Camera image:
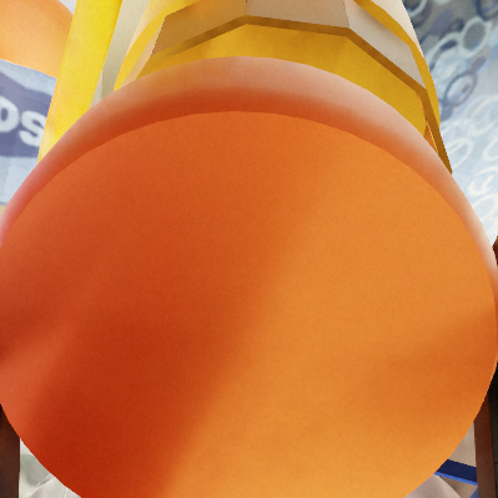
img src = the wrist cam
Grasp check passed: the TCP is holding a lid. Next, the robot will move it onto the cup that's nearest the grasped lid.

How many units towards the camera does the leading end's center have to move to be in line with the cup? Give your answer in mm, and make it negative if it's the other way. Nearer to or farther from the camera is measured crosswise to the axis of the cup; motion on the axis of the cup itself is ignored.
+3
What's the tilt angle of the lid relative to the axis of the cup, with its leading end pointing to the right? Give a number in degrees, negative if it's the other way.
-1
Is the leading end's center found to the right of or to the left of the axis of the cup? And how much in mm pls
4 mm left
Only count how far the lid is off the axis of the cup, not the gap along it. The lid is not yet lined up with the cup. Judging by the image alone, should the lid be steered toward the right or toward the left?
Toward the right
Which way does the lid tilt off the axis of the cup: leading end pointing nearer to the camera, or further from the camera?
Further
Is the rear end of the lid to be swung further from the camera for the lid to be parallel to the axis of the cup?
Yes
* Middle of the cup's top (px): (275, 193)
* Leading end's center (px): (247, 283)
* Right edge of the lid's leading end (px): (466, 289)
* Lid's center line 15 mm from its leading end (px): (245, 331)
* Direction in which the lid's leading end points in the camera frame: [-0.04, -0.47, 0.88]
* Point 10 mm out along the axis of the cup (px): (275, 222)
